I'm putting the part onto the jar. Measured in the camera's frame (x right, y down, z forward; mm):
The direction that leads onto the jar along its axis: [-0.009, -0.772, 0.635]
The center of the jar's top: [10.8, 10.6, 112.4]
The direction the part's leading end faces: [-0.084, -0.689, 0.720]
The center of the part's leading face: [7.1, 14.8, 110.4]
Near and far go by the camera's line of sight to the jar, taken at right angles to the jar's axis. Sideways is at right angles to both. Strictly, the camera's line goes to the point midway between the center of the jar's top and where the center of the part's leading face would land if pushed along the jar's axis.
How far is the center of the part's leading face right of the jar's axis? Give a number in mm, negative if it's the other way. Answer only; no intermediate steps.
-4

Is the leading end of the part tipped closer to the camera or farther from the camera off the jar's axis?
Farther

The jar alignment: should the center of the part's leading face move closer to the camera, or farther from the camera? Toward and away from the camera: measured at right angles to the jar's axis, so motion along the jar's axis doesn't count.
Closer
